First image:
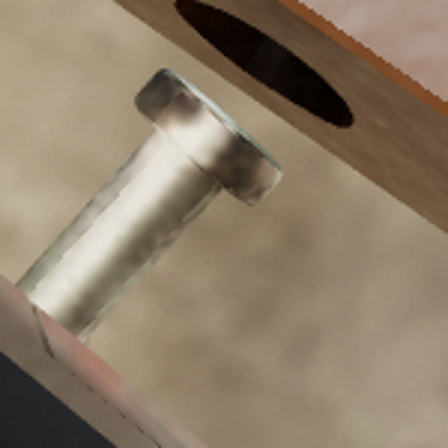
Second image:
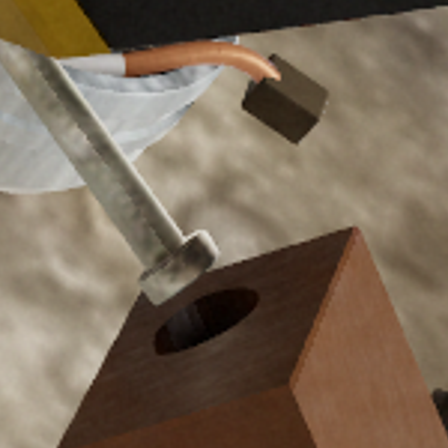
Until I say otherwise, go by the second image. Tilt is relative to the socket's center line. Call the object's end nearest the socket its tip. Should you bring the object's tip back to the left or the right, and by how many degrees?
The left, 12°

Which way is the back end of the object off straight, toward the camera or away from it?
Away from the camera, by 11°.
